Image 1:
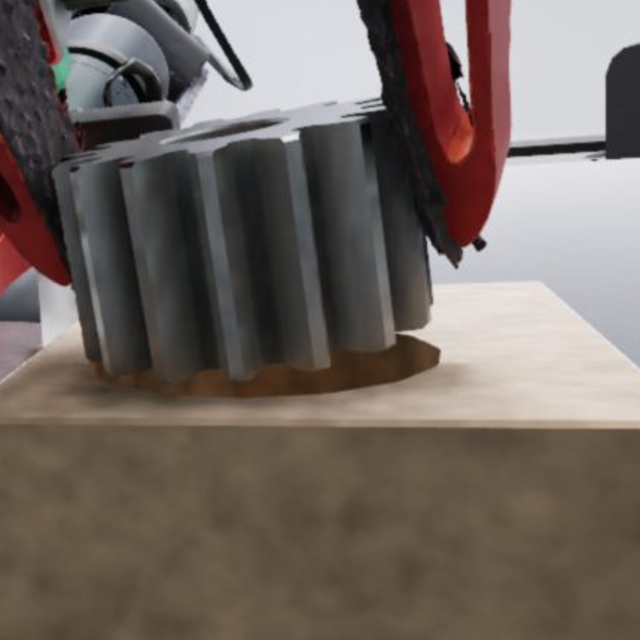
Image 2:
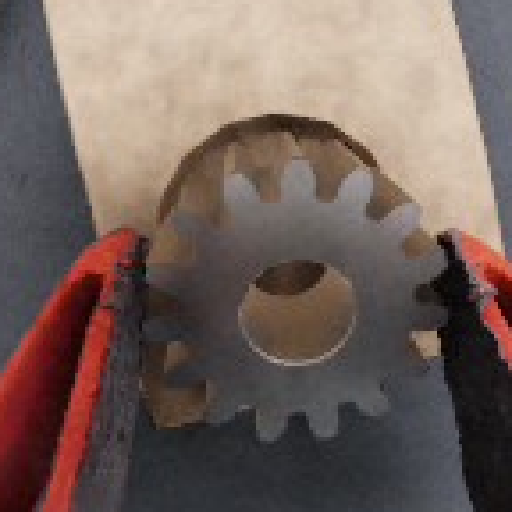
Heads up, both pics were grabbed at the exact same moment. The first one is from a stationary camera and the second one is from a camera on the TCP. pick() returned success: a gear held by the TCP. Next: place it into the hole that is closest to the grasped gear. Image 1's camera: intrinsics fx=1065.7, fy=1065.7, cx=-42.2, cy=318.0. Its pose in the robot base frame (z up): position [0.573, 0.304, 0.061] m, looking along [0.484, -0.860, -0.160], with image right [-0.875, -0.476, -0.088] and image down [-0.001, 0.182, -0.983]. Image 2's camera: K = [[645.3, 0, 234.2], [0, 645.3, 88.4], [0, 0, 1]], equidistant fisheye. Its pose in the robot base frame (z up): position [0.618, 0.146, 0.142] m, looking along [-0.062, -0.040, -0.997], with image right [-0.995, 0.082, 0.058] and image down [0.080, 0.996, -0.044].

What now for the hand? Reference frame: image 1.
Tilt the gear's tail end 5 degrees right and 5 degrees farther from the camera, pivoting on its leading end. Move the gear 2.3 mm farther from the camera. Then guide it straight in.
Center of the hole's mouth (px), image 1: (256, 355)
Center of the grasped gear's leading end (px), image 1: (252, 329)
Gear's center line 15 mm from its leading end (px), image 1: (235, 213)
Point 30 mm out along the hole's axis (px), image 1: (245, 120)
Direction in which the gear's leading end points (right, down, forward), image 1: [0.20, 0.96, 0.21]
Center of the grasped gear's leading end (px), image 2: (285, 255)
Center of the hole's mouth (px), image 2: (280, 238)
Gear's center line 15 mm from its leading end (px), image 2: (292, 286)
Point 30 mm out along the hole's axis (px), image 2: (309, 280)
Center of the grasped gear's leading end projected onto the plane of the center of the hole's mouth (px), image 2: (282, 250)
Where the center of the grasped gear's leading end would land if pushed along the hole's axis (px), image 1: (254, 359)
